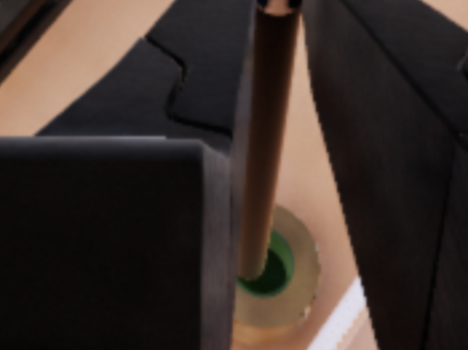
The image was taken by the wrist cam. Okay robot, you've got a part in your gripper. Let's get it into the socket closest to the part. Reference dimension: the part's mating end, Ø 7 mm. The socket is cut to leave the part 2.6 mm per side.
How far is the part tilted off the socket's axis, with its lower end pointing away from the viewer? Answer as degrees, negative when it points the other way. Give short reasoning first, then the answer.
Lower end at [248, 266]
50 mm back along its center line: [262, 130]
If it were straight, that would be at [261, 172]
The difference has a component of 42.7 px away from the viewer
At about 5.92 px/mm, that's 42.7 / 5.92 = 7.2 mm
Its upper end leans asin(7.2 / 50) = 8° that way, so its lower end points toward the viewer
Answer: -8
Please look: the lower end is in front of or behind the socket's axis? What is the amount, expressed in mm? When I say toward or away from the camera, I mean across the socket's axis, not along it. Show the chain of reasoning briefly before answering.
Lower end at [248, 266], socket at [261, 261]
Gap along the axis ≈ 1.8 mm
Pushed straight in, it lands at [248, 268]
Its miss has a component of 10.4 px toward the viewer
Scale that way ≈ 5.13 px/mm
Offset = 10.4 / 5.13 = 2.0 mm
Answer: in front, 2.0 mm
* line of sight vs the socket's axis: 16 degrees
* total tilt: 8 degrees
